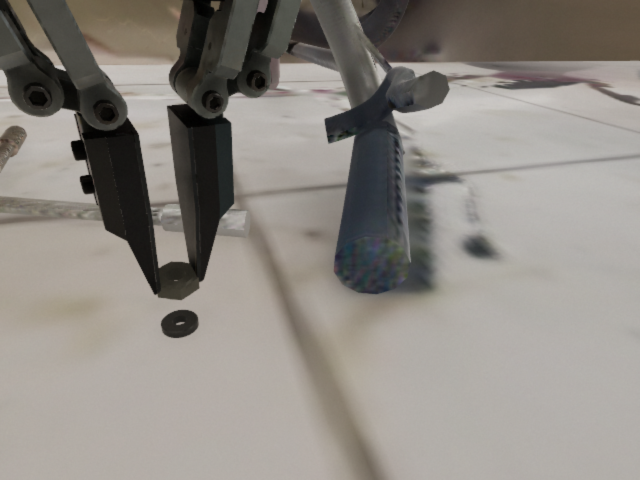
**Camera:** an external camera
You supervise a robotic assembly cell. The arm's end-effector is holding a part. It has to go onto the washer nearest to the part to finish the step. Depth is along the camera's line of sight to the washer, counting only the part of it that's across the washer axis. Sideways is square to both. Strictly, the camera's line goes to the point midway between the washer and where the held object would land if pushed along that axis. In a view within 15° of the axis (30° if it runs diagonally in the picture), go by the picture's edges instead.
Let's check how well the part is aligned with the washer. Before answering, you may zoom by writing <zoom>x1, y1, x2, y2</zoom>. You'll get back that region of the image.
<zoom>120, 240, 230, 350</zoom>
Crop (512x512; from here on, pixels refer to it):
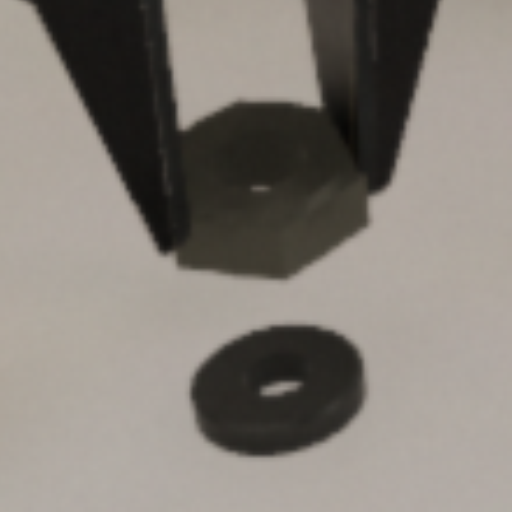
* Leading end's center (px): (266, 219)
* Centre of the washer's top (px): (276, 373)
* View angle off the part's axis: 49°
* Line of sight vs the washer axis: 52°
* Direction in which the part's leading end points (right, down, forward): [-0.09, 0.82, 0.57]
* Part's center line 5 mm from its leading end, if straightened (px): (257, 165)
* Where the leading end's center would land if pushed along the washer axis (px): (286, 348)

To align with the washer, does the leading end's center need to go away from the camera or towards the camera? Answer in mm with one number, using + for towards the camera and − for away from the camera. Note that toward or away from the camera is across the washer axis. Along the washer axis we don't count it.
2.9

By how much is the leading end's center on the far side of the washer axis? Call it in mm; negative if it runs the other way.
2.9

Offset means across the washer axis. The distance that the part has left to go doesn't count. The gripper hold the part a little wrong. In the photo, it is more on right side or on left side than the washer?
Right side

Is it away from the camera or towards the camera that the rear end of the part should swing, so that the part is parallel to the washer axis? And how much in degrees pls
Away, 7°

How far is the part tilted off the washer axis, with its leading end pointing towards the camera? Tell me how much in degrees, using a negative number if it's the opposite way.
-7
